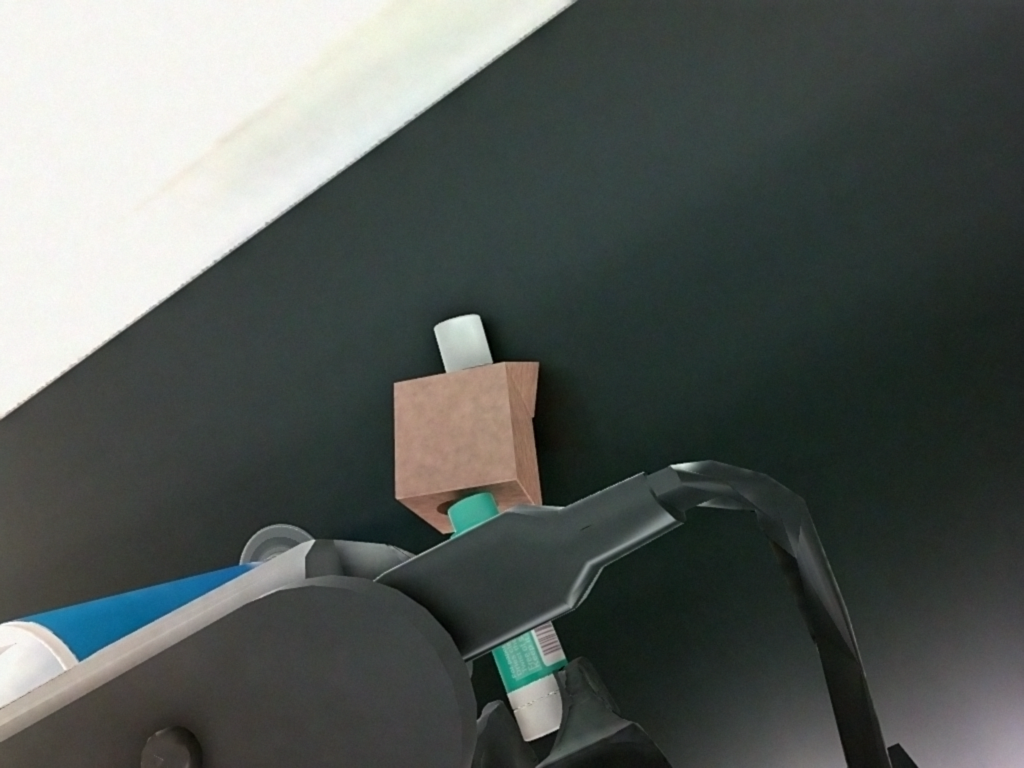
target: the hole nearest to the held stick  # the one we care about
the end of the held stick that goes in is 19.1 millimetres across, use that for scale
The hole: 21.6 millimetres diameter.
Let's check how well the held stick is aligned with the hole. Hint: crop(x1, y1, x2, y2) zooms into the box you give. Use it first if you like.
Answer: crop(300, 348, 720, 768)
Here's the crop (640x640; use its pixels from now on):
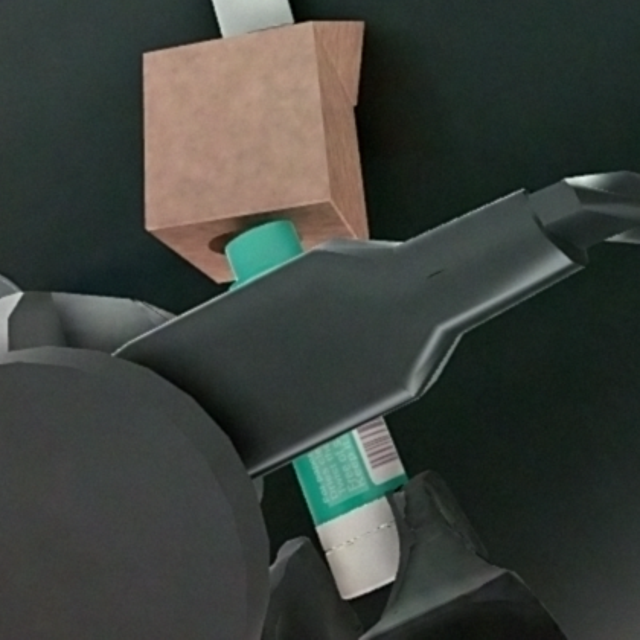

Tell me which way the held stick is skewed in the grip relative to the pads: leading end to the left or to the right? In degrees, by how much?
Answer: Right, 2 deg

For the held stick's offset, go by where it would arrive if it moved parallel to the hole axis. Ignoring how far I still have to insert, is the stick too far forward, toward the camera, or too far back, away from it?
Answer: It's too far forward.

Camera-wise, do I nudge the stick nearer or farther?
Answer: farther

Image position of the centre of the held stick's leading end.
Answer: (259, 237)

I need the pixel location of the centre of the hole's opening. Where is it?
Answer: (255, 242)

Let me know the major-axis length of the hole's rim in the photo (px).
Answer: 96 px

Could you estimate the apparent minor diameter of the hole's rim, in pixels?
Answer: 28 px

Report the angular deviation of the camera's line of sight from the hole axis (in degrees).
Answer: 73 deg

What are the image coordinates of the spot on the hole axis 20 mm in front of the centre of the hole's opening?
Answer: (261, 332)

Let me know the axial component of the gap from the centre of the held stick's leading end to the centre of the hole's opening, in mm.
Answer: 3.5 mm

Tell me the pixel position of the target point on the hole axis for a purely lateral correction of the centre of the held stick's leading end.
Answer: (256, 257)

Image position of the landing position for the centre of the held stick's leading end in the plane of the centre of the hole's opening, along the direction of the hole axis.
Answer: (258, 221)

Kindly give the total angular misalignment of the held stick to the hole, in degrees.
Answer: 17 deg
